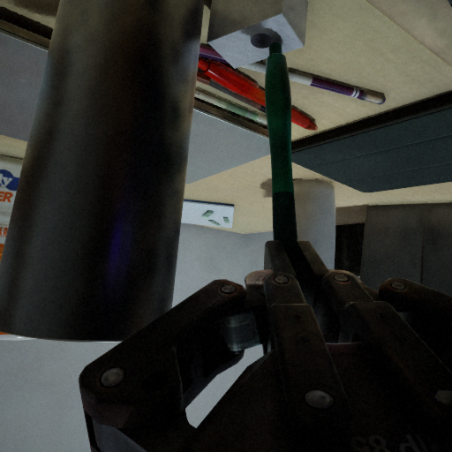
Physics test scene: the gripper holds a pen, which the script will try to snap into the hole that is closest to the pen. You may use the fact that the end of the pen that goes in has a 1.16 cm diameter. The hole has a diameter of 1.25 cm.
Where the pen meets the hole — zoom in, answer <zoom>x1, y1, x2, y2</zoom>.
<zoom>220, 20, 330, 130</zoom>
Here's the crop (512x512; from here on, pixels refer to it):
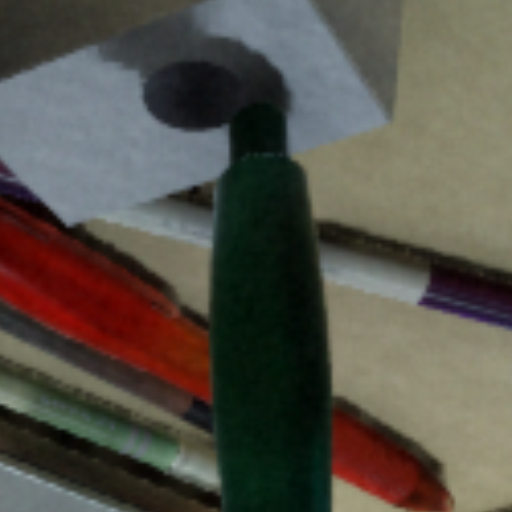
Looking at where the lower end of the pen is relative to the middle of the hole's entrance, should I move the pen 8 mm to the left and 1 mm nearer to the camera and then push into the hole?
No. Swing the pen's rear end 7° to the left and 5° further from the camera, pivoting on its leading end. Then make that move, and slide it straight in.
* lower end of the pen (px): (257, 117)
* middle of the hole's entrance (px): (193, 97)
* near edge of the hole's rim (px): (196, 60)
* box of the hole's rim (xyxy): [142, 60, 245, 131]
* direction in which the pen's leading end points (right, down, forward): [-0.01, -0.97, 0.24]
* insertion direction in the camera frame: [0.11, -0.98, 0.15]
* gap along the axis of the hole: 1 mm
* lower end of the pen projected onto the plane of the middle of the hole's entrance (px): (258, 108)
